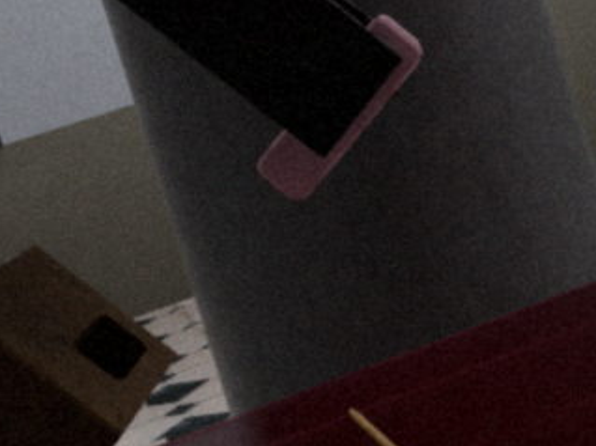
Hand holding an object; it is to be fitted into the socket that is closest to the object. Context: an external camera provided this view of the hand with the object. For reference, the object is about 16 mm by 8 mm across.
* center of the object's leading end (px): (281, 179)
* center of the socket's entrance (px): (111, 346)
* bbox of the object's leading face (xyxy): [250, 152, 308, 208]
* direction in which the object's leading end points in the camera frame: [-0.63, 0.74, 0.22]
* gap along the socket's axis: 34.3 mm
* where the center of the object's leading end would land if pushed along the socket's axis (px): (137, 363)
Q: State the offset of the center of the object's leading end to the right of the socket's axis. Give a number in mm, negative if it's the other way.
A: +4.4
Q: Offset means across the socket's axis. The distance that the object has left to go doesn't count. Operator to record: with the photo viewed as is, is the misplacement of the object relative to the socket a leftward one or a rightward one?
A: Rightward
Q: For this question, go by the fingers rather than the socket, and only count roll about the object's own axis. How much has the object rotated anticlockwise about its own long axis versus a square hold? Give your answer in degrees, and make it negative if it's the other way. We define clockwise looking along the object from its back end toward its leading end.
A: +2.3
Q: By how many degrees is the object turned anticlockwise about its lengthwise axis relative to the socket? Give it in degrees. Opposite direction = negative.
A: +1.4
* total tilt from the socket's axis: 1.3 degrees
